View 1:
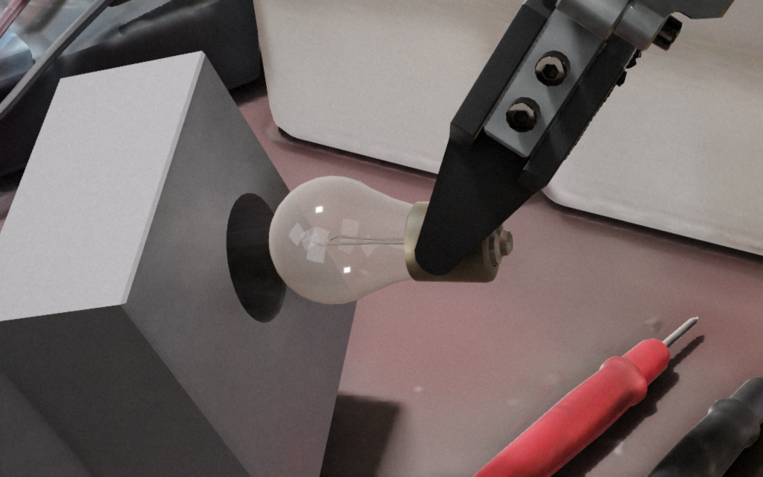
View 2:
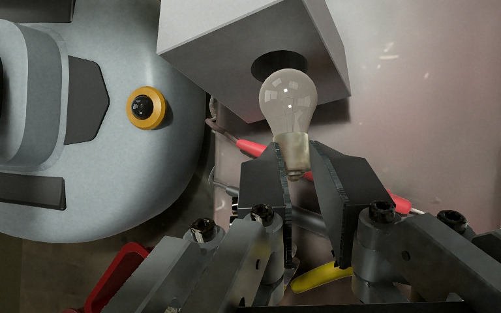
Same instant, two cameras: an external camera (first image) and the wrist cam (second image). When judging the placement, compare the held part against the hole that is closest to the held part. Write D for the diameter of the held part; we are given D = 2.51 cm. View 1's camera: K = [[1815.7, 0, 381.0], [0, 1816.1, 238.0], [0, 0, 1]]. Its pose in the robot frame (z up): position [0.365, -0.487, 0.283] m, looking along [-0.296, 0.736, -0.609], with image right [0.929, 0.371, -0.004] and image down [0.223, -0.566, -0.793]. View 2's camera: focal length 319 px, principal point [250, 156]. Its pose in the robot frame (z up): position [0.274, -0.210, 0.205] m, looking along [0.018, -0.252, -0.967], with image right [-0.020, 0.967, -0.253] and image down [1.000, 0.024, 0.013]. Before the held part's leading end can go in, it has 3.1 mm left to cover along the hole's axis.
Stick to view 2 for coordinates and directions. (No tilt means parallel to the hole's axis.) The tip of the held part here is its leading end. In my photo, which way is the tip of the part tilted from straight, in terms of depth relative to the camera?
Toward the camera

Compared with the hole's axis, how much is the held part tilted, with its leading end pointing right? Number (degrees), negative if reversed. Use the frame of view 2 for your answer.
0

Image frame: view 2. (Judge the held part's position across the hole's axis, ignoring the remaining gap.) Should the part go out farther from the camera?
Yes
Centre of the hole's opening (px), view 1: [257, 257]
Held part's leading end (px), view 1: [273, 239]
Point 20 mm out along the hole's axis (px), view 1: [349, 244]
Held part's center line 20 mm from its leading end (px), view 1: [369, 240]
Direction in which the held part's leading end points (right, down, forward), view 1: [-0.95, -0.01, 0.31]
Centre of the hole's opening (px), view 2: [279, 68]
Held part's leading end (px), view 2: [285, 71]
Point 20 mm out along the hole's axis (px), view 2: [281, 108]
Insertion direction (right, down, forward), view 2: [-0.02, -0.94, 0.34]
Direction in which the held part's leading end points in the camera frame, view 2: [-0.05, -0.98, 0.18]
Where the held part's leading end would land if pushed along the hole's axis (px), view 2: [285, 65]
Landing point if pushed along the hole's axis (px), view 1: [259, 241]

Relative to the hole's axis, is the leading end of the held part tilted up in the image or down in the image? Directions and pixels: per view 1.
Up

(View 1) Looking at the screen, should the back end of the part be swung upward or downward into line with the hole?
upward

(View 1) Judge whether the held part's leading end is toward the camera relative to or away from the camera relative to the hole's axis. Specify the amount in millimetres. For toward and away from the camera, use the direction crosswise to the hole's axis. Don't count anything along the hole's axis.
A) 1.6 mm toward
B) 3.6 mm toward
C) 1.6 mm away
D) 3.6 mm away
C

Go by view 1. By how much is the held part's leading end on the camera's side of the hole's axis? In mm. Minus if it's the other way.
-1.6

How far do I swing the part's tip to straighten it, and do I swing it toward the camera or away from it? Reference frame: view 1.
4°, away from the camera
